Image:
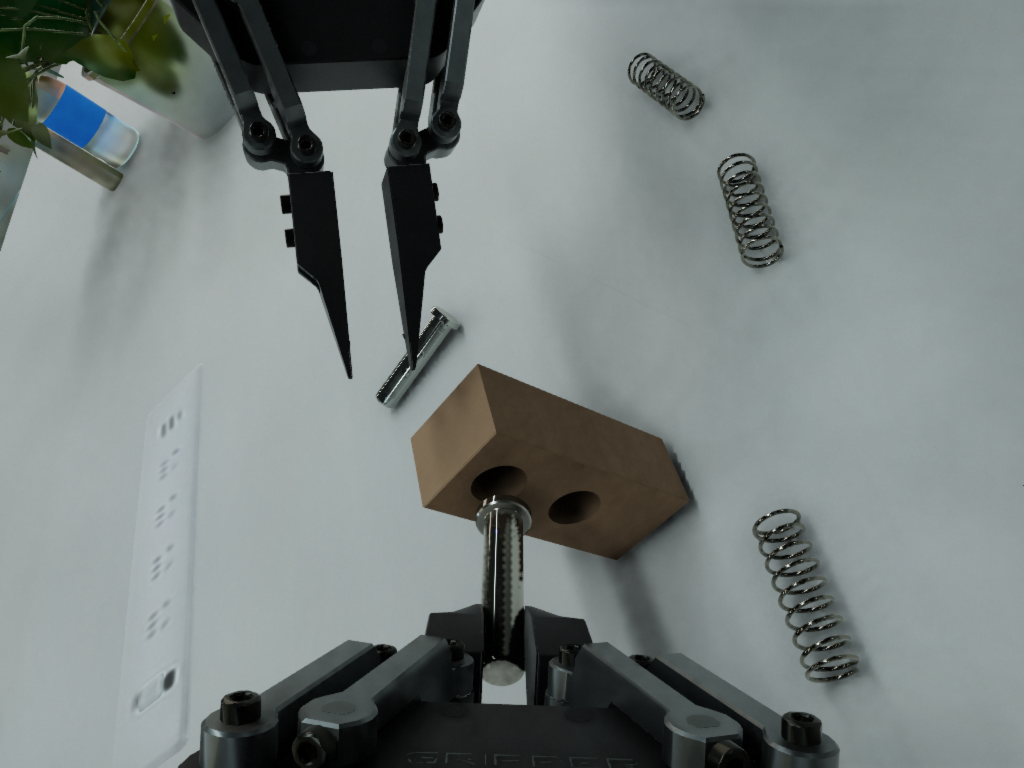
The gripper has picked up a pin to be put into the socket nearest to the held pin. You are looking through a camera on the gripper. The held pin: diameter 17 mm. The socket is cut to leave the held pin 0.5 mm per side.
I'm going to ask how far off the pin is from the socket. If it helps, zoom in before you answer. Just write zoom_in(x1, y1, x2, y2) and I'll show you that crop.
zoom_in(370, 420, 640, 690)
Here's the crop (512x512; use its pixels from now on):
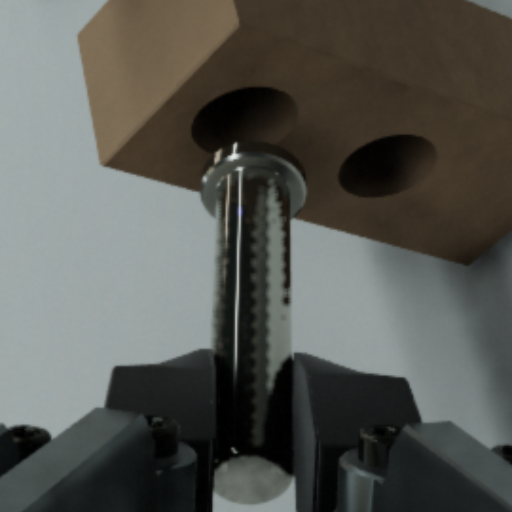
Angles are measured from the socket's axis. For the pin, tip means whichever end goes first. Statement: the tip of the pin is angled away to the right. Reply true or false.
true
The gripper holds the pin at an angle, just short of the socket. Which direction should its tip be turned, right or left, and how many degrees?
Left, 10 degrees
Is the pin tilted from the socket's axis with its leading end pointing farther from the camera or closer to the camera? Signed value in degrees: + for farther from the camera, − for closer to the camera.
15
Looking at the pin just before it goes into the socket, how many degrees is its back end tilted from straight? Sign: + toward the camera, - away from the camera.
+15°
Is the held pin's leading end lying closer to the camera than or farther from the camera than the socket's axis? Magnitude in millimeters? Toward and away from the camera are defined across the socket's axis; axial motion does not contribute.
1.8 mm farther
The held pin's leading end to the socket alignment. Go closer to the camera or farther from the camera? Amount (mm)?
1.8 mm closer
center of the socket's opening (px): [244, 122]
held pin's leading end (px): [253, 179]
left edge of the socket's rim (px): [191, 136]
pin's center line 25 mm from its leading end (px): [251, 293]
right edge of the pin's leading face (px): [305, 172]
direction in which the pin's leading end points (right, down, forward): [0.00, -0.55, 0.84]
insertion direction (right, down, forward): [-0.21, -0.70, 0.68]
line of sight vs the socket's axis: 54 degrees
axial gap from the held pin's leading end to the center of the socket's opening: 10.1 mm
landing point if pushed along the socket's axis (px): [240, 130]
